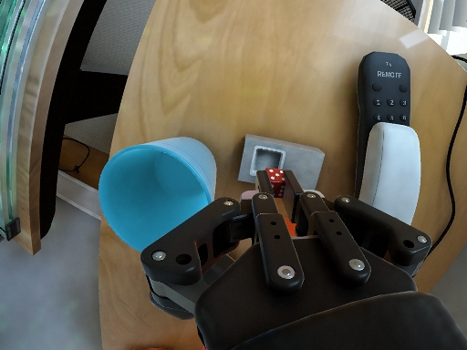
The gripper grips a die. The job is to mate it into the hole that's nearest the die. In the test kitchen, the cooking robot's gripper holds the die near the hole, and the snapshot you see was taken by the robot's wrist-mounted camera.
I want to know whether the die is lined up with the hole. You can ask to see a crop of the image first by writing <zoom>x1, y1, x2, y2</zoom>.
<zoom>210, 120, 310, 220</zoom>
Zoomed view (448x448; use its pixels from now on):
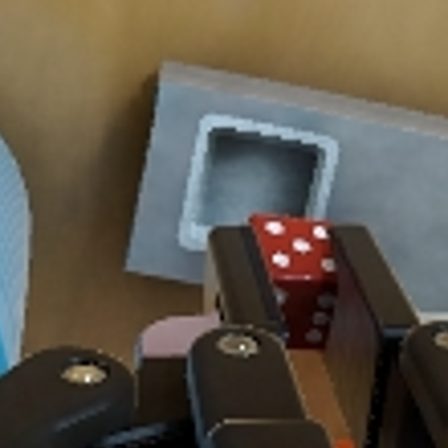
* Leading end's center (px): (284, 251)
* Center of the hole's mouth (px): (257, 193)
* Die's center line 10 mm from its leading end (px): (292, 293)
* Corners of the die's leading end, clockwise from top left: (248, 209), (340, 219), (317, 290), (229, 282)
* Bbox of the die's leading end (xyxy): [229, 209, 340, 290]
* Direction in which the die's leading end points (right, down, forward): [0.00, -0.64, 0.77]
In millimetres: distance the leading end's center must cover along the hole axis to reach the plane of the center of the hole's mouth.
Hard to tell from this far: probably 1 to 21 mm. A closer look would help.
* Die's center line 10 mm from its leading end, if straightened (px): (289, 272)
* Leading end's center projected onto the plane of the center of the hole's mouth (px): (276, 219)
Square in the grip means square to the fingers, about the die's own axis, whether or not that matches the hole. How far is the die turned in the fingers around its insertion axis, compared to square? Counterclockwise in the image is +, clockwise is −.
-7°
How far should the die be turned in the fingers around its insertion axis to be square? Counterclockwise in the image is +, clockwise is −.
7°
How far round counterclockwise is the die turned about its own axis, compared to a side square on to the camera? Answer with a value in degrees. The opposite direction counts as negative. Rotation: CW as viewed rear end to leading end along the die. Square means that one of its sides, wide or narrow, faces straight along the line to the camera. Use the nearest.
-22
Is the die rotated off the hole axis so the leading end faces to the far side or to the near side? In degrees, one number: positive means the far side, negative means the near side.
-21
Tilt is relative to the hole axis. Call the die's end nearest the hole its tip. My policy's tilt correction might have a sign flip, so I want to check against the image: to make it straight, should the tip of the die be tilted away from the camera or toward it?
The tip should be tilted away from the camera.
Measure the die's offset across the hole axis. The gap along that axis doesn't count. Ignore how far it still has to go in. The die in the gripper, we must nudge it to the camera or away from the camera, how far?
To the camera, 5.4 mm.
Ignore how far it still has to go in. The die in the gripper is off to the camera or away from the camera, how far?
Away from the camera, 5.4 mm.
